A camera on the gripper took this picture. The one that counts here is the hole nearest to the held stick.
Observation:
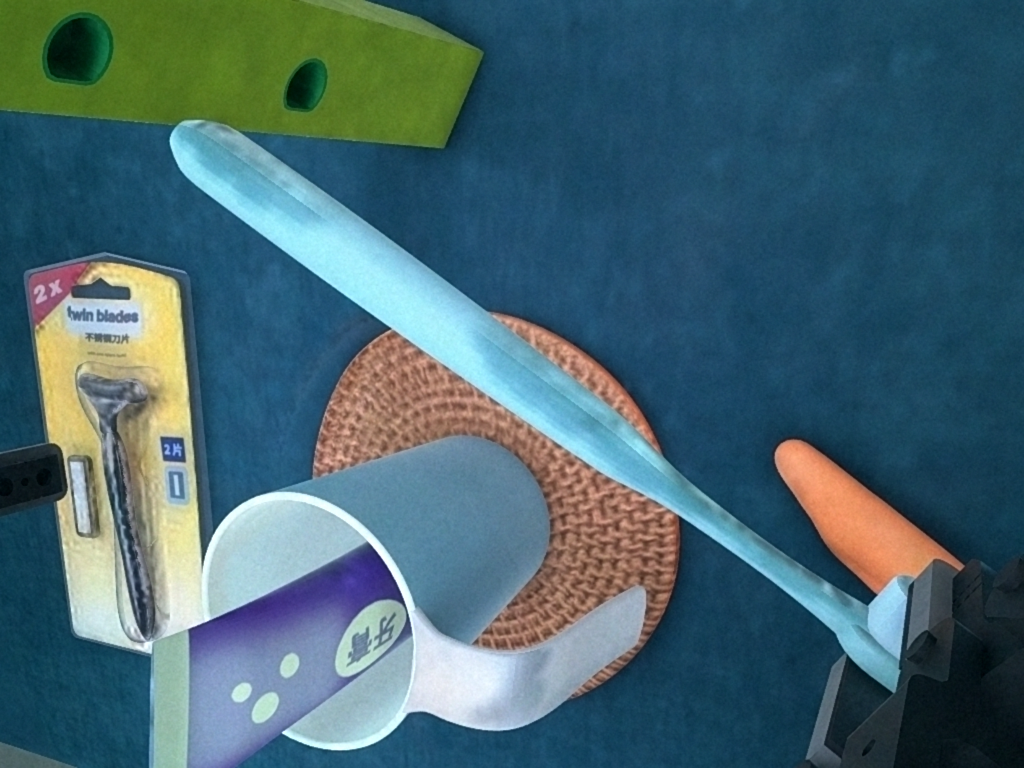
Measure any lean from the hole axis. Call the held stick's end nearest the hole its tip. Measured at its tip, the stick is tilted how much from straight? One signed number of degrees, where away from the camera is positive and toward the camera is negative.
-10°

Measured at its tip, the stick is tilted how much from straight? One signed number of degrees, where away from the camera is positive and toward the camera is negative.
-10°

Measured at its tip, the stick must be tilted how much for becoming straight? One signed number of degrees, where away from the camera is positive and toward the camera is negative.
+10°

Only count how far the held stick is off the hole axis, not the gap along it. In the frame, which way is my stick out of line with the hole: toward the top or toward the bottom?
bottom

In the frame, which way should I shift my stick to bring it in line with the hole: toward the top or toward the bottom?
top

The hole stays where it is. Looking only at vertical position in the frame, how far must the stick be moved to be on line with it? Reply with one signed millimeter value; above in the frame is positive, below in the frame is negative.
+2.8 mm

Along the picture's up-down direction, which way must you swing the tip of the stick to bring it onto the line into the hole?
Downward

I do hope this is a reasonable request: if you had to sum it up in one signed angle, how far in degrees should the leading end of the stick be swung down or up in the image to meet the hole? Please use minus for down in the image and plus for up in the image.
-3°

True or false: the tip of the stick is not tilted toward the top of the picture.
False

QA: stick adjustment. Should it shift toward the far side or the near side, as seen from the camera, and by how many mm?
Near side, 3.9 mm
